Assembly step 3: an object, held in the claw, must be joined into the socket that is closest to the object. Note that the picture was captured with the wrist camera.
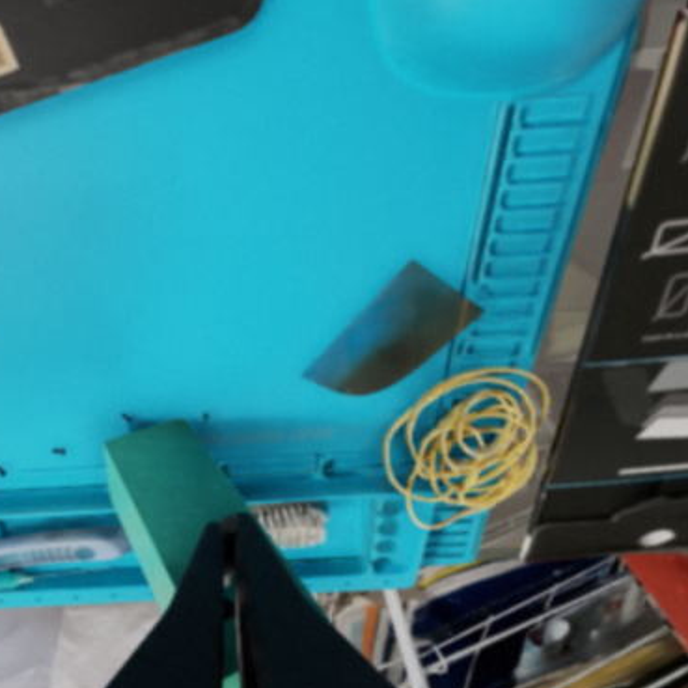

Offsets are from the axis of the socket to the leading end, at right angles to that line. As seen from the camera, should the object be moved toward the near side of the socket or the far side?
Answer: near
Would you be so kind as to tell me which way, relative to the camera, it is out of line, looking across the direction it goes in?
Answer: Away from the camera
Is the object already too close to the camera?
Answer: No
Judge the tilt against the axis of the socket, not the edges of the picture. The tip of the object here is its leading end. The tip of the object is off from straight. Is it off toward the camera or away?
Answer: away
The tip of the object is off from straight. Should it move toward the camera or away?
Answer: toward
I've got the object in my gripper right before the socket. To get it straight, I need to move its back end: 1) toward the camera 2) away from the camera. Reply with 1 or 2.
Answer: 2
